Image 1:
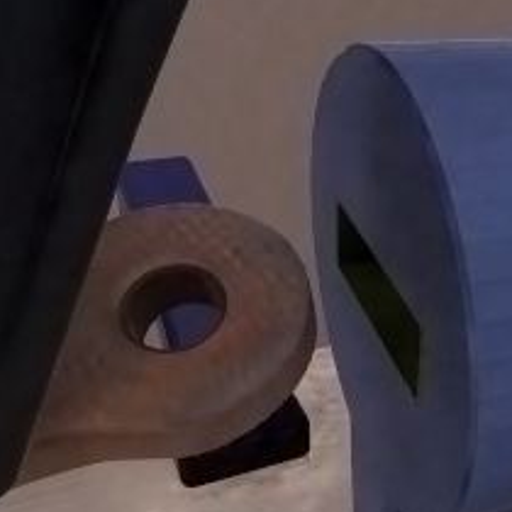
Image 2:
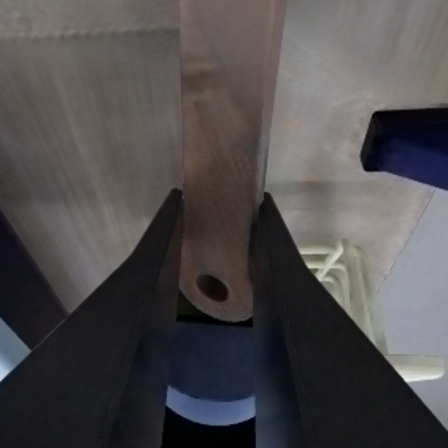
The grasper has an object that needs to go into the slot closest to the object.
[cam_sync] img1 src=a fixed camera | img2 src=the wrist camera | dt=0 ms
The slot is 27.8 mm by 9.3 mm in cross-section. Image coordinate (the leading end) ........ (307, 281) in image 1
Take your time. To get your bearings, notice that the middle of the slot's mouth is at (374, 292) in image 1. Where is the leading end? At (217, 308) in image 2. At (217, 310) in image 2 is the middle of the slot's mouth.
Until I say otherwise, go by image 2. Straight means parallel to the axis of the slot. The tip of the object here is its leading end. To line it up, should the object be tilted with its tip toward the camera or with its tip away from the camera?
Tilt it 12° with its tip away from the camera.
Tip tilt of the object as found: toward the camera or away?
As found, the tip is tilted 12° toward the camera.
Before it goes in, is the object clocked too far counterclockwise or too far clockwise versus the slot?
clockwise
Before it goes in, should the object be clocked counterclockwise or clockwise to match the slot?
counterclockwise
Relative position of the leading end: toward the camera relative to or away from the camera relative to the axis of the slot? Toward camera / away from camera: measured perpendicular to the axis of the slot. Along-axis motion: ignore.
toward
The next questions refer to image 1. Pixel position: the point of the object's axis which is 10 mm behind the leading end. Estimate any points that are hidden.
(212, 313)
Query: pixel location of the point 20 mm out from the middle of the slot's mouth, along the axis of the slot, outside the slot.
(183, 323)
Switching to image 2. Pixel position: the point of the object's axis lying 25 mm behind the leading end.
(220, 248)
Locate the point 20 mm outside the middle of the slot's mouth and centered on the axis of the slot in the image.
(219, 279)
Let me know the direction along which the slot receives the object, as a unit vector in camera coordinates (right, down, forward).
[0.04, 0.63, 0.78]
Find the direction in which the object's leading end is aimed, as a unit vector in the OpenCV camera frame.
[0.02, 0.78, 0.63]
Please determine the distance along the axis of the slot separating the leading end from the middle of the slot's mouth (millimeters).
7.4 mm
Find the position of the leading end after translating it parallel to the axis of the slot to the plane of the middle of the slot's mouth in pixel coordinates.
(216, 318)
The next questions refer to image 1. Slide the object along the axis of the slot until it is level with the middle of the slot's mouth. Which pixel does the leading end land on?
(374, 271)
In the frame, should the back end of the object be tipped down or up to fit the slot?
up
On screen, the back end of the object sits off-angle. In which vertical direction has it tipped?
Down
